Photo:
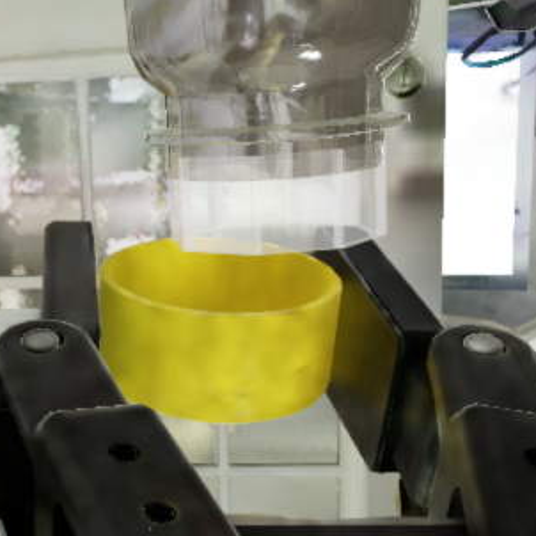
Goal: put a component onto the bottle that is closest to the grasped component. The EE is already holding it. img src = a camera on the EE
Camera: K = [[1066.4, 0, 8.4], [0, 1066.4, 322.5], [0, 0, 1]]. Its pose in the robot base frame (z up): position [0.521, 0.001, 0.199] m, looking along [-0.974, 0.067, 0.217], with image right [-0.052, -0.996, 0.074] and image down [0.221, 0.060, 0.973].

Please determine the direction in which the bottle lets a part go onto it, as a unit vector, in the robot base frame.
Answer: [0.00, 0.00, -1.00]
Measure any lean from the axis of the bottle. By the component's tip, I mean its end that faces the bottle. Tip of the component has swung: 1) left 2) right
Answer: 2
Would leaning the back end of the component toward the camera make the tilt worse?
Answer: No
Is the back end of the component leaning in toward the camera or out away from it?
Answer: away
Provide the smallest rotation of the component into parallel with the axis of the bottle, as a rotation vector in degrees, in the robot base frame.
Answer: [5, 10, 0]
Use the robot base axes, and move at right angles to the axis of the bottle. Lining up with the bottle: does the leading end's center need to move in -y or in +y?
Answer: -y
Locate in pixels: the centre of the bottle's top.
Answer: (275, 238)
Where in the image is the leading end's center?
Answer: (218, 272)
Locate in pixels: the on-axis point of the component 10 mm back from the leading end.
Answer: (213, 336)
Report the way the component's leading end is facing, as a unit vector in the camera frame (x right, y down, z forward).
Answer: [0.00, -0.93, -0.38]
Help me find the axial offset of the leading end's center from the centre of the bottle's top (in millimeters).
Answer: 4.9 mm
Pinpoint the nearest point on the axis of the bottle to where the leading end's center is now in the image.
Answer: (275, 273)
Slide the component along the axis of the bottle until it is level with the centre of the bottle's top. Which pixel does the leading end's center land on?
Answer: (217, 238)
